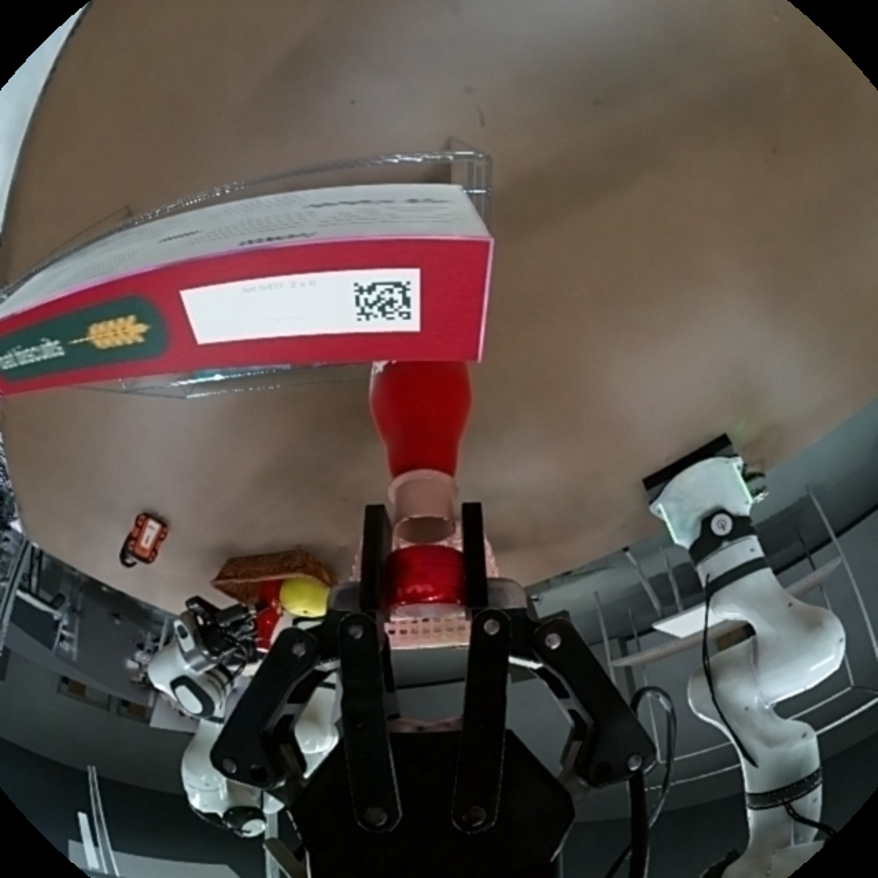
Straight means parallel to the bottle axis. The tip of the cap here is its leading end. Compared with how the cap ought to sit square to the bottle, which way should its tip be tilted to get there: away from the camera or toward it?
Away from the camera
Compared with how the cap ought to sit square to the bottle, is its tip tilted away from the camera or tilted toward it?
Toward it
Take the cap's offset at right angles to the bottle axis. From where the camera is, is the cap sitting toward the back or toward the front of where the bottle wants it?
front
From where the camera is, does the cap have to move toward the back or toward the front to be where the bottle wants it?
back
